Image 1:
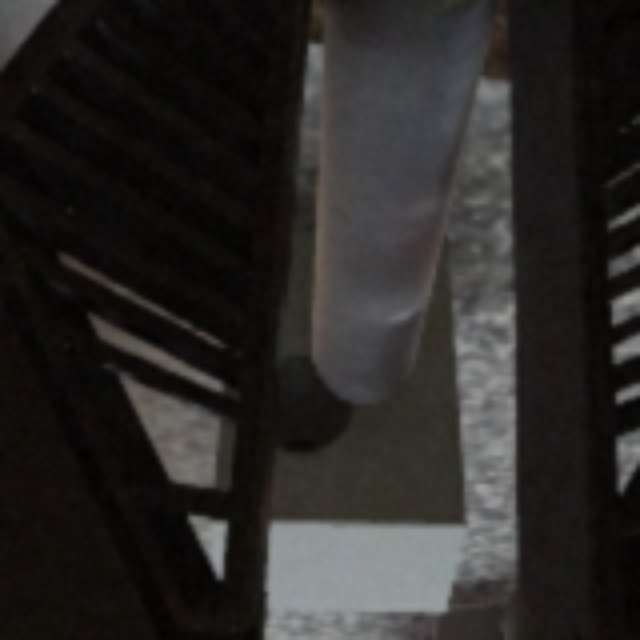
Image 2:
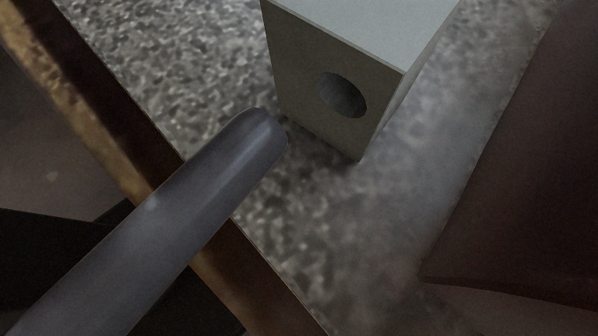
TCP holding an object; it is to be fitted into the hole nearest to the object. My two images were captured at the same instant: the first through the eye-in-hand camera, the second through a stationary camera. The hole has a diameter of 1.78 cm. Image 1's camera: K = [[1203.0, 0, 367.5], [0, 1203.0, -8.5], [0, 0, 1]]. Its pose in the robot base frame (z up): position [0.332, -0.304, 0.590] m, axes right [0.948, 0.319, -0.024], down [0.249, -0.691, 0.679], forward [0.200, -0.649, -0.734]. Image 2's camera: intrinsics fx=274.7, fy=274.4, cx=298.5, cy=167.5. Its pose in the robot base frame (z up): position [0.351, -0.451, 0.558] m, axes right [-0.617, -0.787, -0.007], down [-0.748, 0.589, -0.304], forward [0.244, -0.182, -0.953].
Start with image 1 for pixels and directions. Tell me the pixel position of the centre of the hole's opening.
(301, 402)
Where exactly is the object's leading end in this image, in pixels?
(362, 359)
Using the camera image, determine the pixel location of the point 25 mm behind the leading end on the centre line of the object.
(371, 288)
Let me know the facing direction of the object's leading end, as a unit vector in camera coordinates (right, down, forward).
[-0.06, 0.63, 0.77]
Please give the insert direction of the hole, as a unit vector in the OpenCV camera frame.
[-0.05, 0.73, 0.68]
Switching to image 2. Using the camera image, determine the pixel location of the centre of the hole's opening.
(339, 96)
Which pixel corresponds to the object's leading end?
(267, 127)
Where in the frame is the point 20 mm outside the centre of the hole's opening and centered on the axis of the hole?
(299, 147)
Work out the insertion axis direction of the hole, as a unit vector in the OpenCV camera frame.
[0.59, -0.77, 0.24]
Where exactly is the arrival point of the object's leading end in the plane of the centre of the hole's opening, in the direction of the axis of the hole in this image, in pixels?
(314, 72)
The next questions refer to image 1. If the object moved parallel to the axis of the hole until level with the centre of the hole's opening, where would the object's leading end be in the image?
(355, 426)
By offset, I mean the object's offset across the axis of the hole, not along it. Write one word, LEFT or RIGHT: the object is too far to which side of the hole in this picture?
RIGHT
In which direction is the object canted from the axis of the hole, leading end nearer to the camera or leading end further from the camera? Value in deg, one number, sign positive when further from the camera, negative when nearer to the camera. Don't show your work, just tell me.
8
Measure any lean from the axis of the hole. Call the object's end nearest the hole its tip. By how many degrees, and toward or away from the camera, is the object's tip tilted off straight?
8 degrees, away from the camera.
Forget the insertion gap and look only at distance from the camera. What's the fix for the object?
Move it away from the camera.
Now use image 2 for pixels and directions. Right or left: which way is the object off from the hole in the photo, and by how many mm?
Left, 10.1 mm
